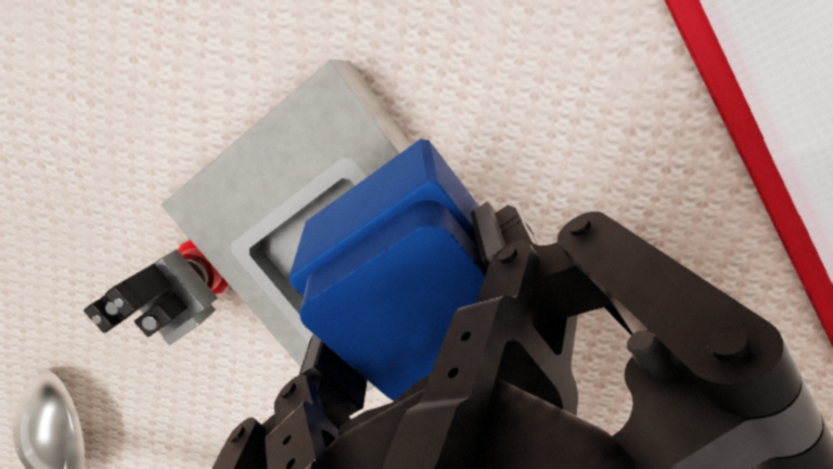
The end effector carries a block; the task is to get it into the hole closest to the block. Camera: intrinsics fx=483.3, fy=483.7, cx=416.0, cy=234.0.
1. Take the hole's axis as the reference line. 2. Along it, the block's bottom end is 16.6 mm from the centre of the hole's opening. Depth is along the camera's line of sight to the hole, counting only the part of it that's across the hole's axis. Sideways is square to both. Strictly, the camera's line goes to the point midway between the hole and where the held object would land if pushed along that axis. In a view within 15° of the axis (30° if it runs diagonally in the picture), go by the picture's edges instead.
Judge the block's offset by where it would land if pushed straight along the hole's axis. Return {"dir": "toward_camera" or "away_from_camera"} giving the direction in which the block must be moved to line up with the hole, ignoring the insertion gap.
{"dir": "away_from_camera"}

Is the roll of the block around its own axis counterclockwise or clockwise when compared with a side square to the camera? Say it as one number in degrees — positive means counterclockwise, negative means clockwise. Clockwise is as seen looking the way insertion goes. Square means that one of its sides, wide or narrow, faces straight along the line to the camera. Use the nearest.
33

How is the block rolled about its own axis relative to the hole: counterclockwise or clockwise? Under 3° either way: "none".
none

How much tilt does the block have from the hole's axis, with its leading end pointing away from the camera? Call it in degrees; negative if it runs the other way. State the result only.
-6

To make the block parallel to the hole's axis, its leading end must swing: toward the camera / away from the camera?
Away

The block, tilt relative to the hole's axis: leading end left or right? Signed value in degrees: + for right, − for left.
-15

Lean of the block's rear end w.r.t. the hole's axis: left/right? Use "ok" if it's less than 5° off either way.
Right

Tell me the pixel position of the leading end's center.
[409, 236]

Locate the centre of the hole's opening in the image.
[338, 269]

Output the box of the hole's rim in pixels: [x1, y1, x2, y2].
[245, 174, 433, 353]

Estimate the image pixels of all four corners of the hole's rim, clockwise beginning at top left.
[245, 250], [346, 174], [433, 289], [331, 353]

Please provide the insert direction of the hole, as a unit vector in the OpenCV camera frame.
[0.13, -0.31, 0.94]

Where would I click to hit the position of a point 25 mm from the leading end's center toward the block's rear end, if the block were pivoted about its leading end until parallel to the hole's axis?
[399, 258]
